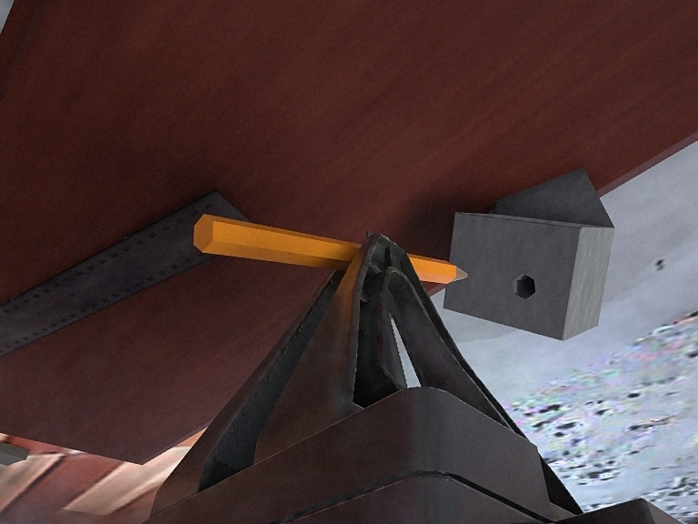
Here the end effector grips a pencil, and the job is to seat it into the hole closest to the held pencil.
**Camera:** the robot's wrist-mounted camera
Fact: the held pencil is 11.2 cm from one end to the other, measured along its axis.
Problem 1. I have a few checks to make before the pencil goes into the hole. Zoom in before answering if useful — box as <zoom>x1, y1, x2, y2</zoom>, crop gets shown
<zoom>400, 190, 580, 370</zoom>
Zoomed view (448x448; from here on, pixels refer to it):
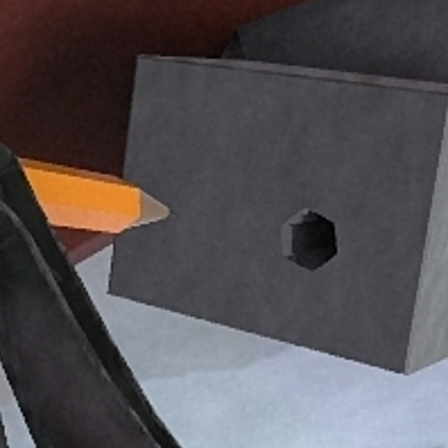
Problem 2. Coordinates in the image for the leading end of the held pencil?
(176, 214)
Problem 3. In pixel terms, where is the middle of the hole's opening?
(308, 239)
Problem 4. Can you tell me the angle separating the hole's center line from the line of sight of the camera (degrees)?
24 degrees
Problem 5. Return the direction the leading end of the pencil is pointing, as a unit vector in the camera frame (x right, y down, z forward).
[0.66, 0.10, 0.75]
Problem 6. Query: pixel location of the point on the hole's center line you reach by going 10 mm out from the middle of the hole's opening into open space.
(281, 245)
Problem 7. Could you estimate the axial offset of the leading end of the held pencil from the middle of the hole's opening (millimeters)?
28.7 mm
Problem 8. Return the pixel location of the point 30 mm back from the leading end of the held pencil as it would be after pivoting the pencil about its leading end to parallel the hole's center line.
(61, 230)
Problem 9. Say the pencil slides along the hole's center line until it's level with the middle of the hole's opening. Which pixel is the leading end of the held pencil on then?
(263, 202)
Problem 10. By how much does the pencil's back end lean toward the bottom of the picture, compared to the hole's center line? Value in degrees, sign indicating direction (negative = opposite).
-8
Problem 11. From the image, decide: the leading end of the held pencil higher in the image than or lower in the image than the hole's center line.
higher
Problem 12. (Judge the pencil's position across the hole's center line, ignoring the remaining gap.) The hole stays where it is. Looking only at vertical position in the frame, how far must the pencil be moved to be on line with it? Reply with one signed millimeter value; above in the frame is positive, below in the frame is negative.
-7.2 mm
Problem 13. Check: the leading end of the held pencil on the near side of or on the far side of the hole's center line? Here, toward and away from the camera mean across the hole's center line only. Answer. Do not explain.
far side
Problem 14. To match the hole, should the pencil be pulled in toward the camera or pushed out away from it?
Pulled in
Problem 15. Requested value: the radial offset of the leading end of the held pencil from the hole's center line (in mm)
9.6 mm
